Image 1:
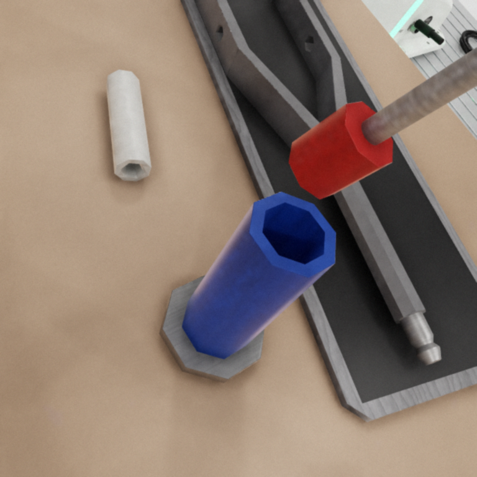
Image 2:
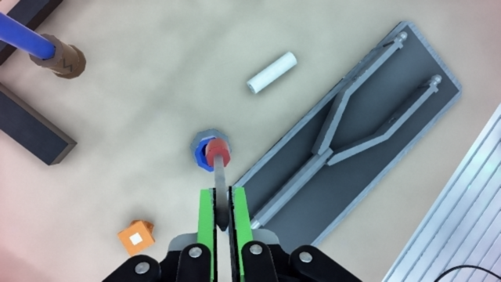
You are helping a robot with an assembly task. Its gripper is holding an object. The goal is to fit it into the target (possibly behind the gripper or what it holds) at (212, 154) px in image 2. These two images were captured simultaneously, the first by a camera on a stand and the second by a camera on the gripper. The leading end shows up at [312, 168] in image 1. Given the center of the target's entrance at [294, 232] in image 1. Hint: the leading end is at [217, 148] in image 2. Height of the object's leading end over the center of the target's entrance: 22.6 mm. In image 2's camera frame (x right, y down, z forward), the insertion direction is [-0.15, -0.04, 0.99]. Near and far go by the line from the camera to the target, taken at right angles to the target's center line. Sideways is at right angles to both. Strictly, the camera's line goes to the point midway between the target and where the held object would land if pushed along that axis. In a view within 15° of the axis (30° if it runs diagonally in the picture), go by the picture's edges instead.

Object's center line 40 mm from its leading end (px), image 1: [436, 91]
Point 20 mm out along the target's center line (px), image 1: [325, 195]
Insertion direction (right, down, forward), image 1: [-0.36, 0.51, 0.78]
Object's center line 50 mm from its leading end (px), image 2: [219, 174]
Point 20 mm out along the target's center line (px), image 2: [212, 156]
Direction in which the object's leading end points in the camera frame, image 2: [-0.13, -0.33, 0.93]
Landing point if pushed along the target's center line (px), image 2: [216, 146]
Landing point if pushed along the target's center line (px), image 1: [279, 212]
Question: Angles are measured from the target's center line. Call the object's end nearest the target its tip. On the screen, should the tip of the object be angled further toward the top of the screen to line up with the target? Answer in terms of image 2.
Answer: No
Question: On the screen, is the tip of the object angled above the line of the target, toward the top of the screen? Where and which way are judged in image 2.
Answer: Yes
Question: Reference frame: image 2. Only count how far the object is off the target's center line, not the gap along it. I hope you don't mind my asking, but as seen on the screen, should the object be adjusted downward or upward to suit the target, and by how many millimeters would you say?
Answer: Downward, 7.2 mm
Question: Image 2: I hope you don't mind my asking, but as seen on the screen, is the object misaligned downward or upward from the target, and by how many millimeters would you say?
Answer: Upward, 7.2 mm
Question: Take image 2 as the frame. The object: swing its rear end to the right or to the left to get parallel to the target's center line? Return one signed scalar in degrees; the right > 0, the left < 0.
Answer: 0.6
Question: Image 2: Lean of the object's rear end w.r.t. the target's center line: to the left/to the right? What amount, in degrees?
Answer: Left, 0.6°
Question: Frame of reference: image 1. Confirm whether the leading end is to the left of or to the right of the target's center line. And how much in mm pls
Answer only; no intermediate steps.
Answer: Left, 7.7 mm
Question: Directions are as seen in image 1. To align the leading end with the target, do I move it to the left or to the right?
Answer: Right
